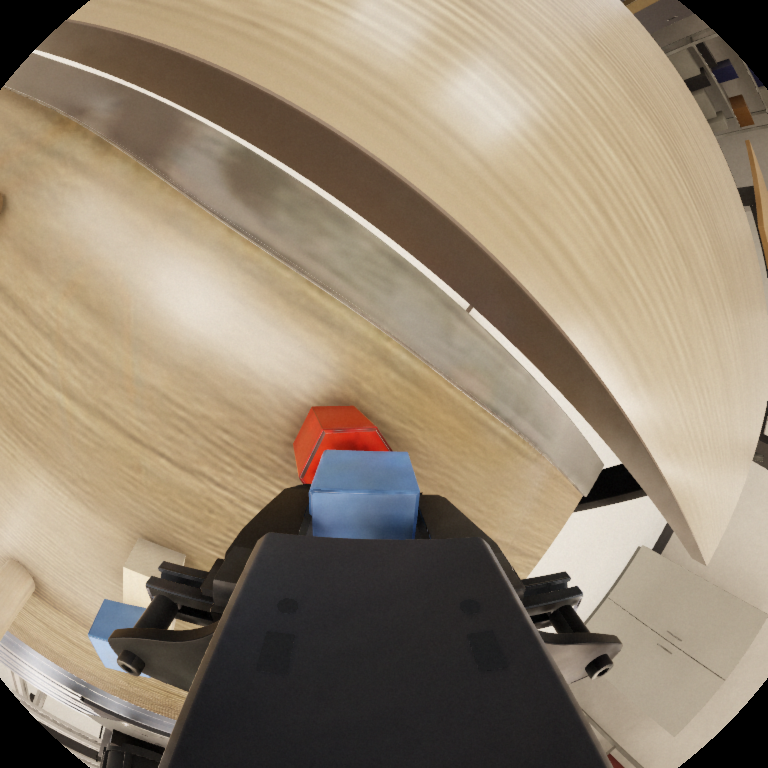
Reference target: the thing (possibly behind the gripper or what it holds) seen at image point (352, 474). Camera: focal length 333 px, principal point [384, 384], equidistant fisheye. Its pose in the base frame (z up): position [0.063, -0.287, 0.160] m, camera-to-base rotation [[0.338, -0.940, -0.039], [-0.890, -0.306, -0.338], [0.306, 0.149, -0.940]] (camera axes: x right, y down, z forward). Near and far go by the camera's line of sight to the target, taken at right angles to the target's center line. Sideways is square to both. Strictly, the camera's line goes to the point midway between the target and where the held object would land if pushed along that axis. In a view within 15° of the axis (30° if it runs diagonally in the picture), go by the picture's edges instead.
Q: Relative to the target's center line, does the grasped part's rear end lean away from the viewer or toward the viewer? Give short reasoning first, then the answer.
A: Leading end at [364, 490]
20 mm back along its center line: [363, 521]
If it were straight, that would be at [381, 520]
The difference has a component of 6.1 px toward the viewer
At about 2.76 px/mm, that's 6.1 / 2.76 = 2.2 mm
Its rear end leans asin(2.2 / 20) = 6° that way, so its leading end points away from the viewer
Final answer: Toward

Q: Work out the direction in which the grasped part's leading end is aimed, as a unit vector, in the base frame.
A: [0.09, -0.24, -0.97]

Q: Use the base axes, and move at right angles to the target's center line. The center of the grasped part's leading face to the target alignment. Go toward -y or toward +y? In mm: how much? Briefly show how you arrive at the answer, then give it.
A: Move to the right ≈ -0.8 mm, along [0.71, -0.70, 0.00]
Move away from the viewer ≈ 1.5 mm, along [-0.70, -0.71, 0.00]
y: -0.8 × -0.7 + 1.5 × -0.71 = -0.5 mm
Final answer: 0.5 mm -y

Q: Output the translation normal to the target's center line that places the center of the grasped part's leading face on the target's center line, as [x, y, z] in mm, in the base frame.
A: [-1.6, -0.5, 0.0]

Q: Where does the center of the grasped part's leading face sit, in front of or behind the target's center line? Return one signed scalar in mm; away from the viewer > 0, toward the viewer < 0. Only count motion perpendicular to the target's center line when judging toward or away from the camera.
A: -1.5

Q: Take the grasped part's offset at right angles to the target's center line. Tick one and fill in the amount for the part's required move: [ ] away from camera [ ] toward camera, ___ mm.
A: Away from camera, 1.5 mm

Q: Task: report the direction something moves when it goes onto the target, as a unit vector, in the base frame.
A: [0.00, 0.00, -1.00]

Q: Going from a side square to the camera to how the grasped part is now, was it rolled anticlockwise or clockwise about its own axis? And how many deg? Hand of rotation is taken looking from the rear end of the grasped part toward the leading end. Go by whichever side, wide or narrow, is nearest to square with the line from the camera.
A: 1° clockwise

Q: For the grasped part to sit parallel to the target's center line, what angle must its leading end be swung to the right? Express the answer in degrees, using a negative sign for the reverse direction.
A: -13

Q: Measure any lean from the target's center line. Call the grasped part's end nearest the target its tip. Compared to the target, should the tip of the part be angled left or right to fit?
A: Left.
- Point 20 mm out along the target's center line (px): [365, 497]
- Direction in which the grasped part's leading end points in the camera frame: [-0.05, -0.15, 0.99]
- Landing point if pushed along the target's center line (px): [352, 470]
